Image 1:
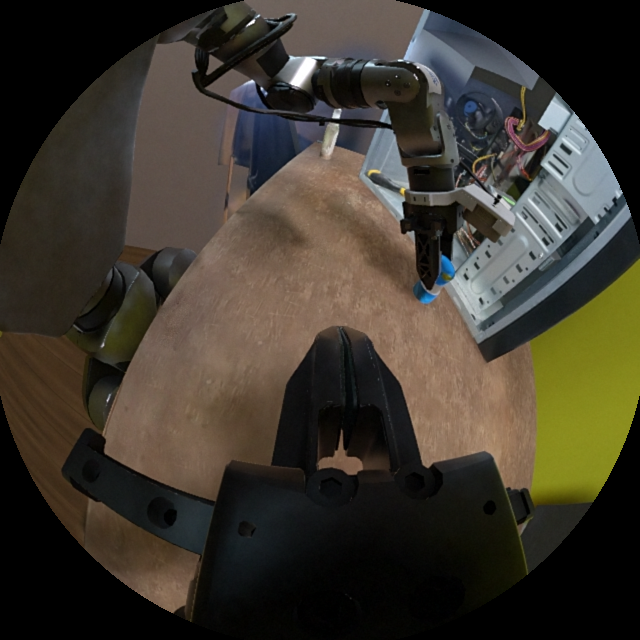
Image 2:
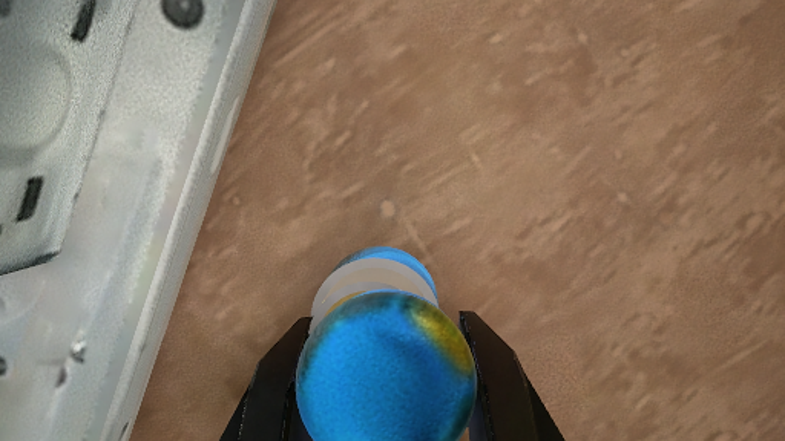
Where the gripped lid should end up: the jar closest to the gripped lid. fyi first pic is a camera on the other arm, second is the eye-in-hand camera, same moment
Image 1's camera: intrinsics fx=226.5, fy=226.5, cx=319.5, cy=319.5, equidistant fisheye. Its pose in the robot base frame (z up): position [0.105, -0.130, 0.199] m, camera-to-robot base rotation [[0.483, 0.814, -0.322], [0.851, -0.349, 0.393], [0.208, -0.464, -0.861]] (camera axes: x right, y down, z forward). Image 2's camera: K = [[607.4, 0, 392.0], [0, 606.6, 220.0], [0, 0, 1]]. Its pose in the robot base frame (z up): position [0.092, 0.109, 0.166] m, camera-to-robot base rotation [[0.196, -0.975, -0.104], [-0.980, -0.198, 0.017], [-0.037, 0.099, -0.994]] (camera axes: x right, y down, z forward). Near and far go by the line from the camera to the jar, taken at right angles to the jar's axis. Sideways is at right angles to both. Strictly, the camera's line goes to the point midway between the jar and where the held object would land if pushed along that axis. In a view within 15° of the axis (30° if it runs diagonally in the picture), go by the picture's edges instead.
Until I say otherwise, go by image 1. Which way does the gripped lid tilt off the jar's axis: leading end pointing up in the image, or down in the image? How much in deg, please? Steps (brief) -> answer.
Leading end at (436, 273)
10 mm back along its center line: (441, 270)
If it were straight, that would be at (440, 268)
The difference has a component of 1.4 px down in the image
At about 0.84 px/mm, that's 1.4 / 0.84 = 1.7 mm
Its rear end leans asin(1.7 / 10) = 10° that way, so its leading end points up in the image
=> up, 10°

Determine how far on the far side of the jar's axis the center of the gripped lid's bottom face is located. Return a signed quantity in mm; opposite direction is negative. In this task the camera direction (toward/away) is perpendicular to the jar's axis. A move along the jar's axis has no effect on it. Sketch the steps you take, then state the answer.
Image 1: leading end at (436, 273), jar at (438, 277)
Image 2: leading end at (387, 368), jar at (370, 342)
Let g be the gap along the axis, d the offset away from image 1's camera, and s the offset downward in image 1
s ≈ -4.3 mm
In image 1 it looks 1.3 mm out along the axis: 0.84 g + 0.55 d = 1.3
In image 2 it looks 4.9 mm across the axis (right is positive): -0.96 d - 0.27 s = 4.9
Solving: g = 4.1 mm, d = -3.9 mm
=> -3.9

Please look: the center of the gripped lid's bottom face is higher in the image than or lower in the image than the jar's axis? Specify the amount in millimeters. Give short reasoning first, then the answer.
Leading end at (436, 273), jar at (438, 277)
Gap along the axis ≈ 4.1 mm
Pushed straight on, it lands at (434, 275)
Its miss has a component of 3.5 px up in the image
Scale that way ≈ 0.81 px/mm
Offset = 3.5 / 0.81 = 4.3 mm
=> higher, 4.3 mm
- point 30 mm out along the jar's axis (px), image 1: (452, 261)
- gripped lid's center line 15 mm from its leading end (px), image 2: (386, 382)
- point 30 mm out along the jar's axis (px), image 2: (356, 396)
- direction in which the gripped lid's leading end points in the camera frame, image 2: [0.01, 0.07, 1.00]
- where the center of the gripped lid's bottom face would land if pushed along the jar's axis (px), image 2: (388, 362)

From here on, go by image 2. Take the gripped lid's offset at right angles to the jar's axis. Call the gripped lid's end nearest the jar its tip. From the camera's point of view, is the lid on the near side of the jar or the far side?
The far side.

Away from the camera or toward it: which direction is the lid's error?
Away from the camera.
